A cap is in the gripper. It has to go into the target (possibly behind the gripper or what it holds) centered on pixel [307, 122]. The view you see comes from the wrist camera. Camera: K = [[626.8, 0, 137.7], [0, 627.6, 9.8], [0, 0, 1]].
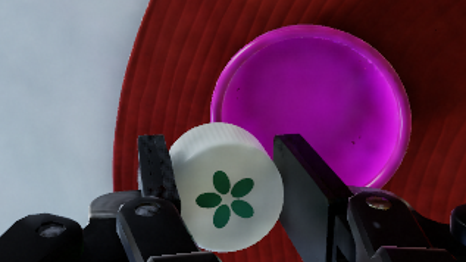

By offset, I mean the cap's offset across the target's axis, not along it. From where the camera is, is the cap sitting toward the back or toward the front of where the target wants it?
back
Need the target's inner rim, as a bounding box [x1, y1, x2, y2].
[220, 36, 401, 205]
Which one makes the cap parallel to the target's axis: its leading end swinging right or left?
right
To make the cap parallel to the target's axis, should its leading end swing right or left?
right
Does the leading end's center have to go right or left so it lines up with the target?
right
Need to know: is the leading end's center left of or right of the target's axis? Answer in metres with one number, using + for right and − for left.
-0.0257
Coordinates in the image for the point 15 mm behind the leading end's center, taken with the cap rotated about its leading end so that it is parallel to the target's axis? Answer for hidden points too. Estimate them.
(210, 198)
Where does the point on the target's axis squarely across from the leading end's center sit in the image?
(313, 156)
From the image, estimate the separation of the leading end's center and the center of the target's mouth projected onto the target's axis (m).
0.0260 m
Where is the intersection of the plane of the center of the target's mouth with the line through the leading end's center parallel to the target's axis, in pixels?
(222, 138)
